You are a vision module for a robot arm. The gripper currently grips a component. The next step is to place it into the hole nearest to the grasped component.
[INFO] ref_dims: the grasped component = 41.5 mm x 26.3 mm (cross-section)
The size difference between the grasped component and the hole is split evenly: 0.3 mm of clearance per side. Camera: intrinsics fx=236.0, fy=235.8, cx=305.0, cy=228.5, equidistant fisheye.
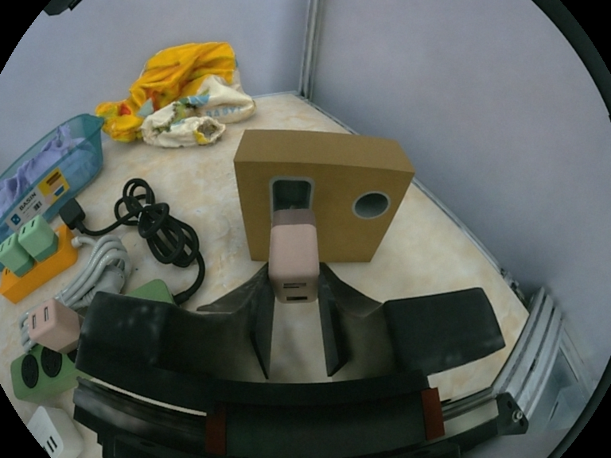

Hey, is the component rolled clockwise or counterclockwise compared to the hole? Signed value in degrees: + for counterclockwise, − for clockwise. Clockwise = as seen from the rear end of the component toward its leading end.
5.5
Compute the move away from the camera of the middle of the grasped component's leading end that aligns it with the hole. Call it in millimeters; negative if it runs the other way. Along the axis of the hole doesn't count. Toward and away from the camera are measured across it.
-1.0
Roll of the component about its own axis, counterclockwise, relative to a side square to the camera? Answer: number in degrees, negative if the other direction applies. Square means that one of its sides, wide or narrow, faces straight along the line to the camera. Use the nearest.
2.9
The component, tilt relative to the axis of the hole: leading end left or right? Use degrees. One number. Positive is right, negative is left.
-0.4
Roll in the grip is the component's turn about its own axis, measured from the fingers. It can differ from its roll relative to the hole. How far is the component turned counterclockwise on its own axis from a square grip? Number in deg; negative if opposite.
0.6
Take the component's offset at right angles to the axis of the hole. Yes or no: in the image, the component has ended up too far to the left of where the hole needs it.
No
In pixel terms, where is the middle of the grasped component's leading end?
[294, 211]
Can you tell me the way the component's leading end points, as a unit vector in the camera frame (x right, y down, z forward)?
[-0.04, -0.78, 0.63]
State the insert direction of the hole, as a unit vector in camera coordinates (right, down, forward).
[-0.03, -0.77, 0.63]
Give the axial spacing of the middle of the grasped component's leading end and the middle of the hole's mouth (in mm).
8.2 mm
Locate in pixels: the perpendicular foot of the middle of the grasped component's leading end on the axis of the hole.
[291, 210]
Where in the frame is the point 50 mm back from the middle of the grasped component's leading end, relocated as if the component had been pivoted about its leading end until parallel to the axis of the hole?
[294, 273]
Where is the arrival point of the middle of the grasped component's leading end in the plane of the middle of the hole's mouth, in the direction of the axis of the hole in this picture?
[294, 203]
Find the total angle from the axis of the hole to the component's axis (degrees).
0.4°
